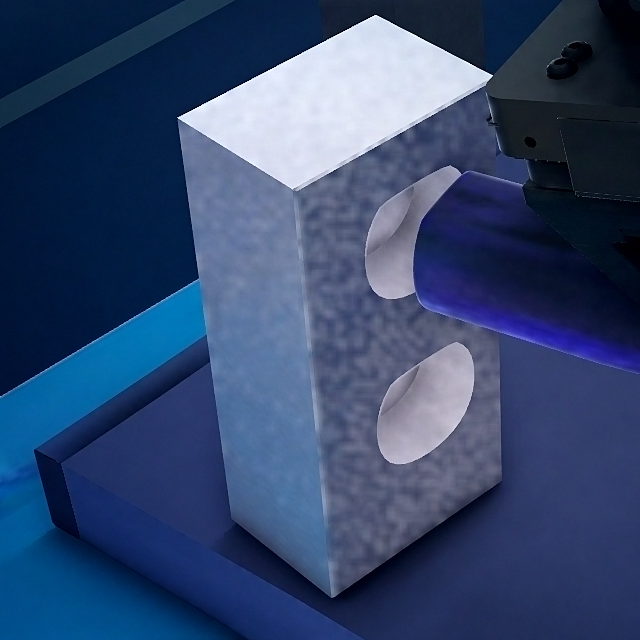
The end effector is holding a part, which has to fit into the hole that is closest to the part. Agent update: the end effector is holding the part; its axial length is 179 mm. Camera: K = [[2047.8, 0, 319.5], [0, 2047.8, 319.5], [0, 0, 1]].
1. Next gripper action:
Swing the part's back end 13° down in the image and 11° towards the camera, pivoting on its leading end. Shift the part 0.0020 m down in the image and 0.0023 m towards the camera. Then push it straight in.
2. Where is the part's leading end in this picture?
[445, 239]
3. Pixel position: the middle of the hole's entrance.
[418, 232]
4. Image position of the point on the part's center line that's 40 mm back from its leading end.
[600, 284]
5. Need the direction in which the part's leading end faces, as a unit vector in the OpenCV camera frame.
[-0.85, -0.27, 0.46]
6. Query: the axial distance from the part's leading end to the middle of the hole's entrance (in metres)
0.0062 m
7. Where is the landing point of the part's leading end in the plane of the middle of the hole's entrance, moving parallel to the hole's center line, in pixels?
[427, 228]
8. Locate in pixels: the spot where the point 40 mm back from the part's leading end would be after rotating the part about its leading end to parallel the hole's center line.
[570, 314]
